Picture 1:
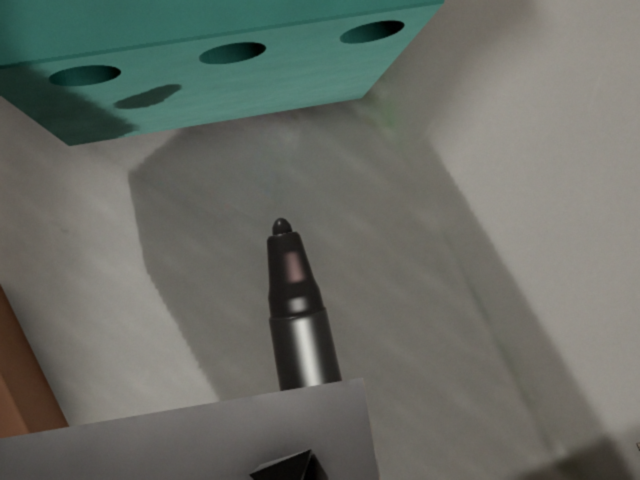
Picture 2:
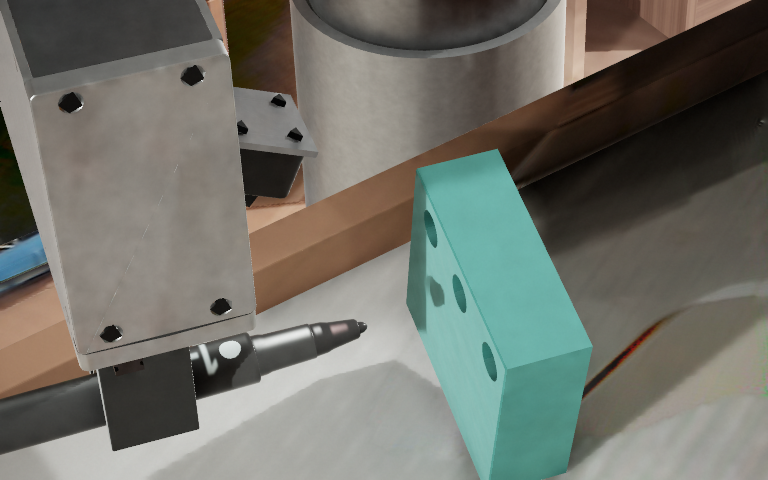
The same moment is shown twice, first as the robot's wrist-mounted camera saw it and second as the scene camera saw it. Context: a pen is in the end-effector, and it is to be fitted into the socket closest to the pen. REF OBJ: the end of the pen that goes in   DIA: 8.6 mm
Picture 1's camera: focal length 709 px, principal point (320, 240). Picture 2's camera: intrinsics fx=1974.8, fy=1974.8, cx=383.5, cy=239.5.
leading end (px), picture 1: (279, 217)
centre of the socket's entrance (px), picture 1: (232, 53)
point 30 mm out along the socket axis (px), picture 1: (264, 217)
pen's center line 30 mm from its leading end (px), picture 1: (310, 379)
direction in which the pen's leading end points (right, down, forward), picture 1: [-0.18, -0.98, -0.03]
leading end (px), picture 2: (367, 325)
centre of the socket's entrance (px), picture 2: (459, 293)
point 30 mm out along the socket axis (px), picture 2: (366, 317)
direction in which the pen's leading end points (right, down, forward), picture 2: [0.95, -0.25, 0.19]
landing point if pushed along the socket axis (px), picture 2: (462, 300)
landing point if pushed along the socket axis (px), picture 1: (247, 51)
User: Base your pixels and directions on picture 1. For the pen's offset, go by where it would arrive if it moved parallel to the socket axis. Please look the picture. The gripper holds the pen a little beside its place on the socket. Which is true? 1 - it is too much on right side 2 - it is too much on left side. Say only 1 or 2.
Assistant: 1
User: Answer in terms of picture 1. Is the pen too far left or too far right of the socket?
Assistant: right
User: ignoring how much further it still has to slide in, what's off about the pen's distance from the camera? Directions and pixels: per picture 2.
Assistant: it's too close
